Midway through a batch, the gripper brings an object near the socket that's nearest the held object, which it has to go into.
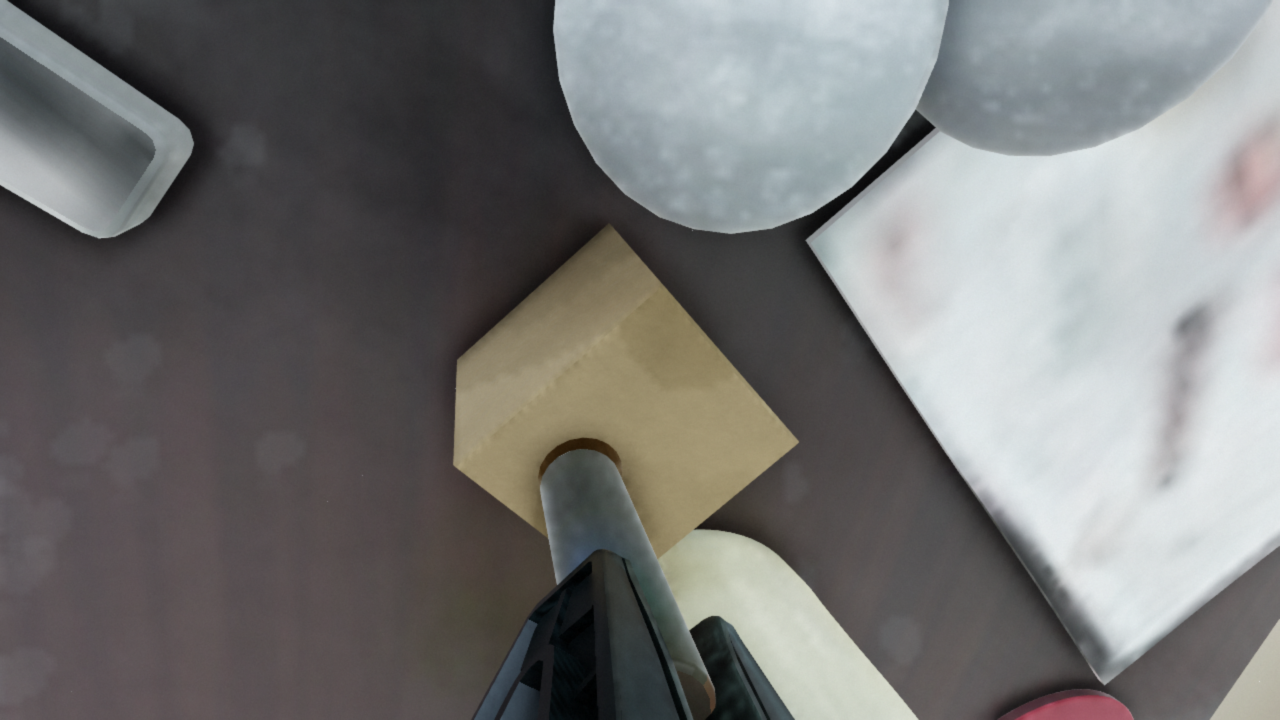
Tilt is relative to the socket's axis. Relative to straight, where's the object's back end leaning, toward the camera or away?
It's leaning toward the camera.
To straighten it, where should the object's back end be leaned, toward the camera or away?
It should be leaned away from the camera.
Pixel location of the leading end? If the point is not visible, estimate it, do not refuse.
(580, 484)
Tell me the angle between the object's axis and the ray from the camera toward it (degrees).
28.1 degrees
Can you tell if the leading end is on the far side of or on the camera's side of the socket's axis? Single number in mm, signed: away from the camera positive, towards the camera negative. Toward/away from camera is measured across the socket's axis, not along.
-0.3
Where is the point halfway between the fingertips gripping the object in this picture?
(632, 626)
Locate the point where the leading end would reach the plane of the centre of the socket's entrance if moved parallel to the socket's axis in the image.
(577, 474)
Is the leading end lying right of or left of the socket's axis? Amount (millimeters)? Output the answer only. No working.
Left, 0.5 mm
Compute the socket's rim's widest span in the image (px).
85 px
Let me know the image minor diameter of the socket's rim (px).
70 px
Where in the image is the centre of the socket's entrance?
(580, 474)
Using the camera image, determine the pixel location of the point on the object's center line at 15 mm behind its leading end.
(595, 533)
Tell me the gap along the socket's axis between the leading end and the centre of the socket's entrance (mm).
2.9 mm
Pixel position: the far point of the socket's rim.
(589, 507)
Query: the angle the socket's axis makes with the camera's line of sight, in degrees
34.5 degrees
